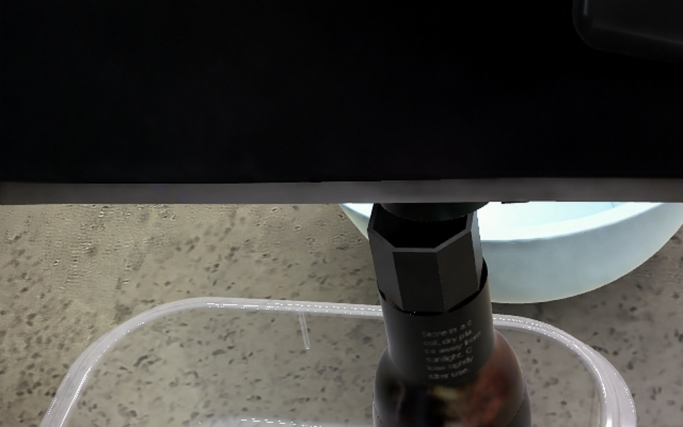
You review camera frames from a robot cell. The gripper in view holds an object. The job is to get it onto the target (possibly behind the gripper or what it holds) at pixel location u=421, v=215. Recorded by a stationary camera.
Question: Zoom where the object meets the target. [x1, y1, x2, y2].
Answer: [350, 90, 580, 320]
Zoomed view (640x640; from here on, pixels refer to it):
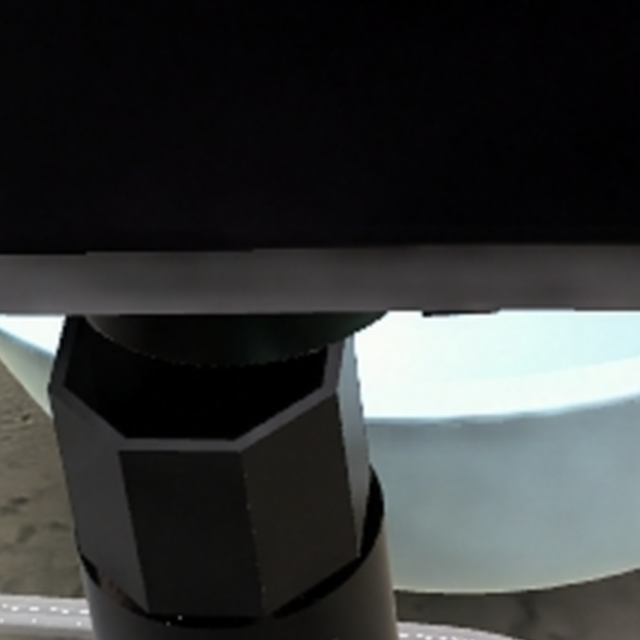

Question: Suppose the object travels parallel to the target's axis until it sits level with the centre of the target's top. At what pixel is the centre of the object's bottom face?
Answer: (255, 286)

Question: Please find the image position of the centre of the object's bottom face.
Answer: (251, 259)

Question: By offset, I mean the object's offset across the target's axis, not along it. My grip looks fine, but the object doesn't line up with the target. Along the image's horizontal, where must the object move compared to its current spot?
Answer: To the left of it.

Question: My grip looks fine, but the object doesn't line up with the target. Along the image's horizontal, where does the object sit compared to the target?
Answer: To the right of it.

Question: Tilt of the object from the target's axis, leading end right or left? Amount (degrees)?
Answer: 1° left

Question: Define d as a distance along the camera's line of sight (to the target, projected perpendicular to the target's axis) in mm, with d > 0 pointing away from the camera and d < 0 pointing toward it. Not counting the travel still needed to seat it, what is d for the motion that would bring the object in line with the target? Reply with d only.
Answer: -7.5

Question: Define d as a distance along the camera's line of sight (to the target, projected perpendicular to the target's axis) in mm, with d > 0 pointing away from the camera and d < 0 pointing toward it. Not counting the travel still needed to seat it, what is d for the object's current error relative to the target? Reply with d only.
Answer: 7.5

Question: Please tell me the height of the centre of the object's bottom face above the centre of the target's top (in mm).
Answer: 3.4

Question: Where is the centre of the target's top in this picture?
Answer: (199, 349)

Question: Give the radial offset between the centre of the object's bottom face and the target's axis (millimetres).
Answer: 9.6
